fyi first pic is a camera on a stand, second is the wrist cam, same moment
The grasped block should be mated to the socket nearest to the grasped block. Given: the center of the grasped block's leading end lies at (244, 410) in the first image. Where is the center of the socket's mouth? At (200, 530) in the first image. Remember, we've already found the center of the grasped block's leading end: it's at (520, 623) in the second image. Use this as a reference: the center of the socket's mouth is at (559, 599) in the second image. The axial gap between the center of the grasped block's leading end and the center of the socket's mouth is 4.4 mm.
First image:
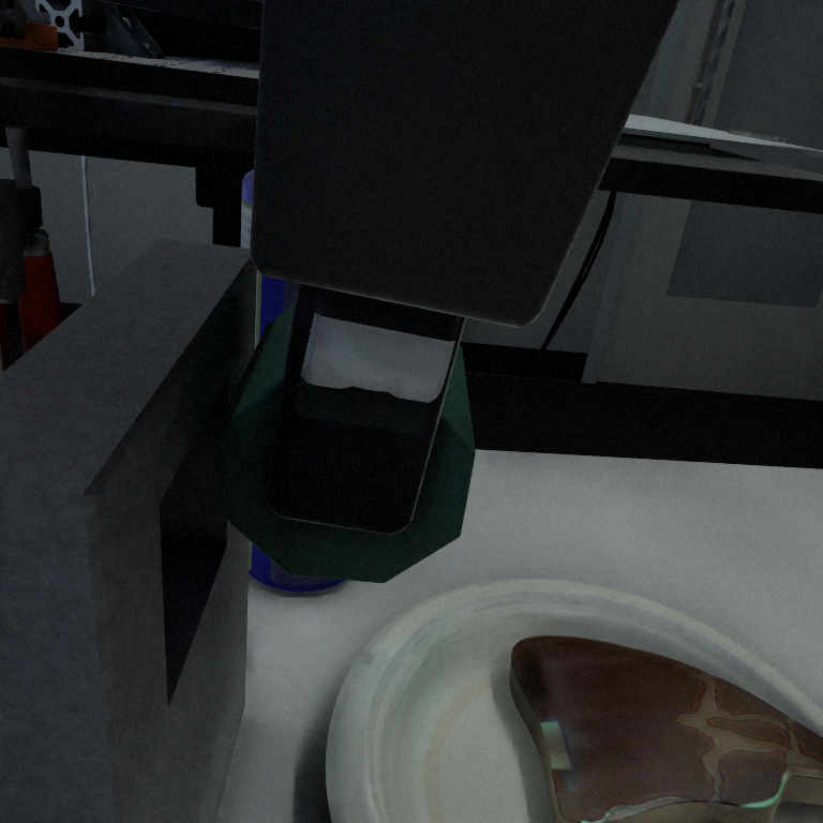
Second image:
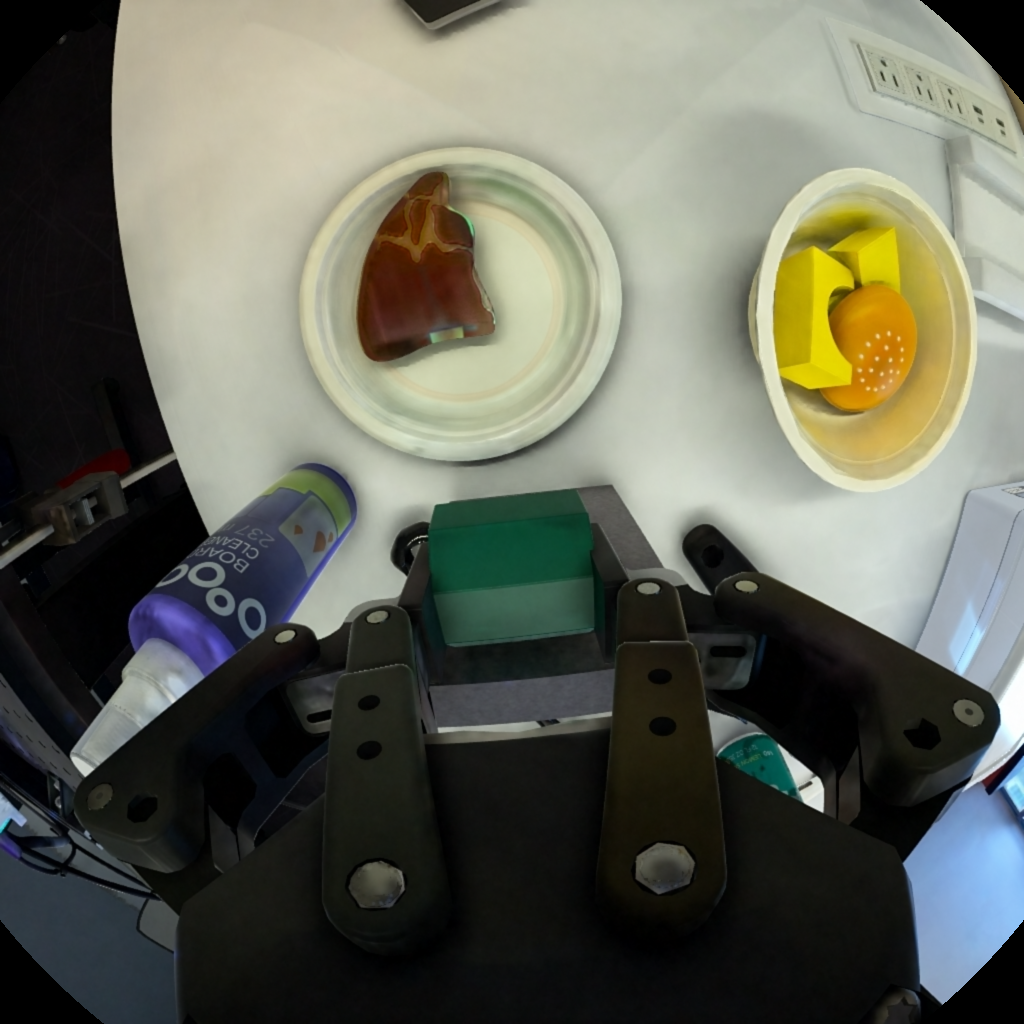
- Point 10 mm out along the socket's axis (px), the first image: (259, 536)
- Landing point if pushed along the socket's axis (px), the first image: (219, 407)

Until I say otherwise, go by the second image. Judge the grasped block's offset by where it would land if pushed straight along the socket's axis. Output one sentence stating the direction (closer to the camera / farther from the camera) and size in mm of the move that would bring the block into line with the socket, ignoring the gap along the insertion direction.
Move it 16.8 mm farther from the camera.
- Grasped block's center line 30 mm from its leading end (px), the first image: (415, 427)

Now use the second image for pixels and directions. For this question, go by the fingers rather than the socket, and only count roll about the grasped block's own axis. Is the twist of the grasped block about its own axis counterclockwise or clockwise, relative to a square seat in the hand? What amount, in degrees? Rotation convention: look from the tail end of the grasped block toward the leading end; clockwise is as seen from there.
Counterclockwise, 1°
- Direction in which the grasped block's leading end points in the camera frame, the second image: [0.10, 0.90, 0.42]
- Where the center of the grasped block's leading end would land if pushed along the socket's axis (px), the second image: (521, 634)

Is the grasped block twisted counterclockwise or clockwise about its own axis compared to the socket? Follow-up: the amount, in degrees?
Counterclockwise, 1°

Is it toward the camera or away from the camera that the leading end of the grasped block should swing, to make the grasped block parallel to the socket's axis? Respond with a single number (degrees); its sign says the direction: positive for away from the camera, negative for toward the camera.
-1

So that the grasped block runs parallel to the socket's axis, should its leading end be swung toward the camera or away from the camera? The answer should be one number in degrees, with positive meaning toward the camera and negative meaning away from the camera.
+1
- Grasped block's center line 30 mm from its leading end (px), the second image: (509, 536)
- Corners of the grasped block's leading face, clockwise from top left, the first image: (266, 318), (264, 403), (218, 523), (217, 419)
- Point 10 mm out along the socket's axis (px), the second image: (558, 574)

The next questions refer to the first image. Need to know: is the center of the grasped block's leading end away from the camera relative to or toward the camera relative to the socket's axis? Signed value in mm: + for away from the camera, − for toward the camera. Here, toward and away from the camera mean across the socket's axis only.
+2.3

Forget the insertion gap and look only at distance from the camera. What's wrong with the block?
Too far from the camera.
